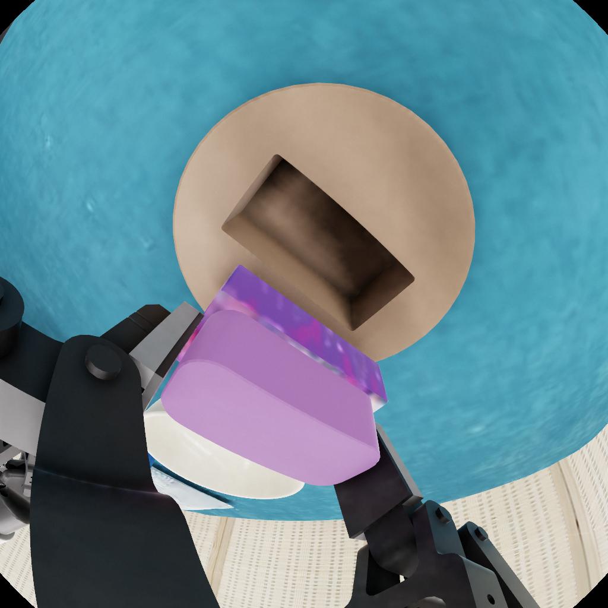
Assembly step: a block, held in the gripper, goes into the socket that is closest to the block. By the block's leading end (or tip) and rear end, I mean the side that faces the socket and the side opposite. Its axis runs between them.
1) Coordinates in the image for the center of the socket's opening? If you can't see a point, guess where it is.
(319, 251)

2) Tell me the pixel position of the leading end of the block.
(288, 348)

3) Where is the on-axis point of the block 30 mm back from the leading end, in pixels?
(278, 414)

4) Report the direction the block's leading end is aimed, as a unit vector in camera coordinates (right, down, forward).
[0.05, -0.47, 0.88]

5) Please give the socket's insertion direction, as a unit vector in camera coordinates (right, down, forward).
[0.11, -0.53, 0.84]

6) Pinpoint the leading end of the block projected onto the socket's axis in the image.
(317, 268)

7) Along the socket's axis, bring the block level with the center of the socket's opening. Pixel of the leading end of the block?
(293, 325)

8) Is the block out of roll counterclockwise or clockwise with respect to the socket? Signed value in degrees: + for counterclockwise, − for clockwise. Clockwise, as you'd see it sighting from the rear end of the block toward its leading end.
1

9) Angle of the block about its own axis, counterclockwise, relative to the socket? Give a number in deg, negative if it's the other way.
1

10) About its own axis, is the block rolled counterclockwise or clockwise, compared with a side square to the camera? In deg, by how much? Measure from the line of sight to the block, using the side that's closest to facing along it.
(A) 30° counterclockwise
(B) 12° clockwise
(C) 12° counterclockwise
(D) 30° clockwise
D

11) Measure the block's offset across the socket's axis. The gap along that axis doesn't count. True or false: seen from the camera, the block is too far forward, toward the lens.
False

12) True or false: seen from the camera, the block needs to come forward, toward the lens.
True

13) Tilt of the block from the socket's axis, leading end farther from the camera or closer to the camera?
farther

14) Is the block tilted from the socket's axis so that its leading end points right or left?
left

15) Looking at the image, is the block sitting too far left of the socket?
Yes
